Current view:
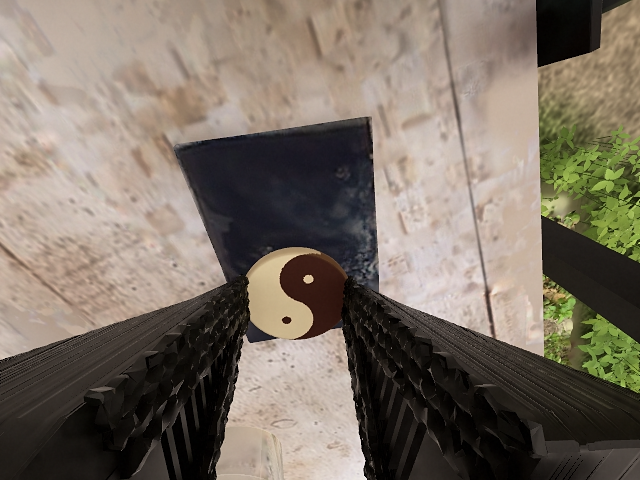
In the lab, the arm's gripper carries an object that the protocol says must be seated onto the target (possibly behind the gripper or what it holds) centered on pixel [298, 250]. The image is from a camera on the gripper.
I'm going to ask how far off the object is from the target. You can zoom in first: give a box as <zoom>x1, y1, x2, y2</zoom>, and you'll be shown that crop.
<zoom>70, 30, 430, 390</zoom>
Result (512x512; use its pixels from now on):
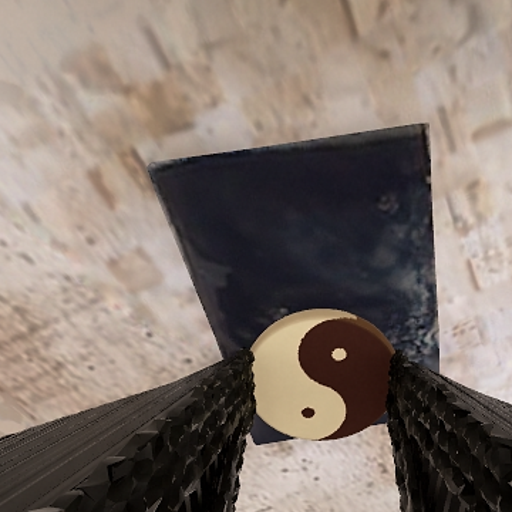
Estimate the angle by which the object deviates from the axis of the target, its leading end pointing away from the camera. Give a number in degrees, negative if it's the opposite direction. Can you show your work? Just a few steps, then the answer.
If it were straight, the object would be seen about 39° from end-on
It's seen about 35° from end-on
Its back end leans 39 - 35 = 4° toward the camera, so its leading end points away from the camera
Answer: 4
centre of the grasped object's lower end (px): [323, 375]
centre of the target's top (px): [324, 314]
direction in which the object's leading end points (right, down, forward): [-0.08, -0.40, 0.91]
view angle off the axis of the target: 30 degrees
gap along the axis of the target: 33.9 mm
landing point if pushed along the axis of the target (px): [324, 312]
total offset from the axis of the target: 0.6 mm
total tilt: 4 degrees
